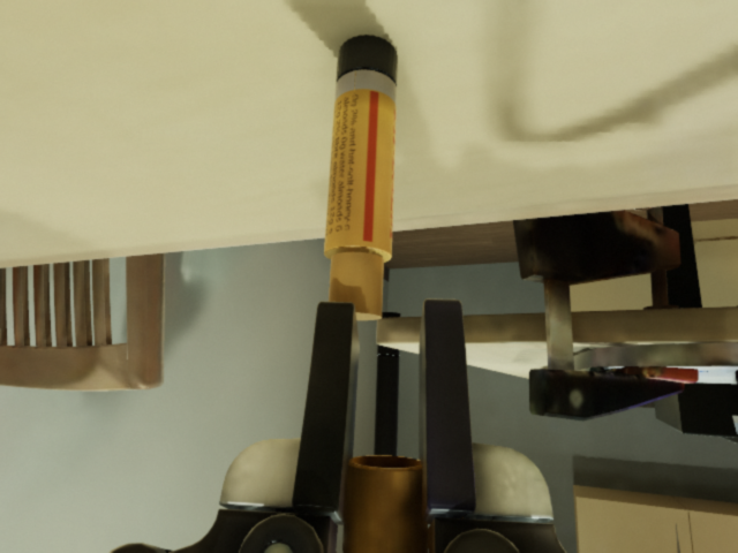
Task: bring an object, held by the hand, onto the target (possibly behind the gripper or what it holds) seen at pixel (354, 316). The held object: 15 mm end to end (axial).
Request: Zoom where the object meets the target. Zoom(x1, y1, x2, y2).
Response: zoom(150, 143, 560, 553)
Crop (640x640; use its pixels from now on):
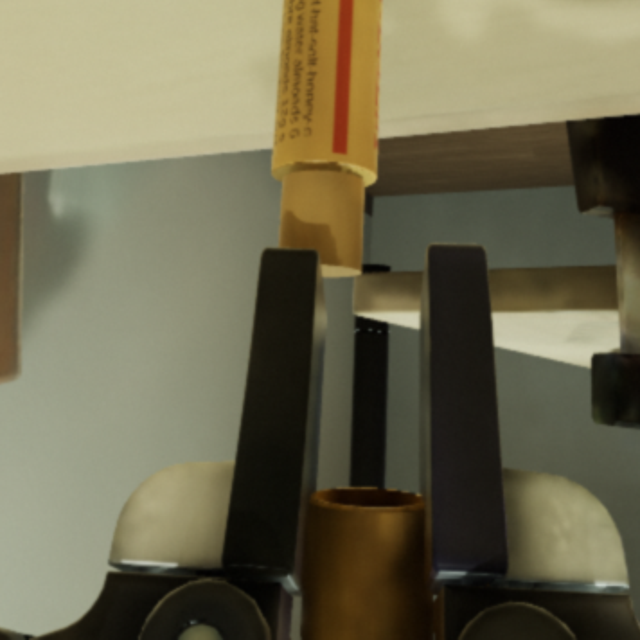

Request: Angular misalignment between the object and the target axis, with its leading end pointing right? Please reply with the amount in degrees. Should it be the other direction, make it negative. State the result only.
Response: -1

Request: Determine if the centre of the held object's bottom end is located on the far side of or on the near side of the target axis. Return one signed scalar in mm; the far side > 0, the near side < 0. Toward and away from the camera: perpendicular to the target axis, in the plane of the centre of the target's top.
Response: -5

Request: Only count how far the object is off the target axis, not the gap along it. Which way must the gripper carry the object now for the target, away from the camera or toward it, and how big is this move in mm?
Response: Away from the camera, 5 mm.

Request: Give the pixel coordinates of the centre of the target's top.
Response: (319, 271)

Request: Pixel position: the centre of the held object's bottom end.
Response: (369, 497)

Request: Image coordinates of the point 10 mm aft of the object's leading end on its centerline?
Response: (367, 588)

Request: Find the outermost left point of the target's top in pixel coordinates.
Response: (277, 269)

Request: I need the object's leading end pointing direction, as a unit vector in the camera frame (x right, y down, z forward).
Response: [0.03, -0.97, 0.23]

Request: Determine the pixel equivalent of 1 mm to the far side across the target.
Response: 1.1

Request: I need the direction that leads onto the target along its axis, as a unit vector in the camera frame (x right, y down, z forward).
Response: [0.04, -0.97, 0.23]

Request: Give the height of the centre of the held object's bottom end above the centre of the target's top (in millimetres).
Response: 28 mm

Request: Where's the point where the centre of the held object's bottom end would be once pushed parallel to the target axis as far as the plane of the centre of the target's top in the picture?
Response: (376, 267)

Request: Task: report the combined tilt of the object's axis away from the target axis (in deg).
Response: 1 degree
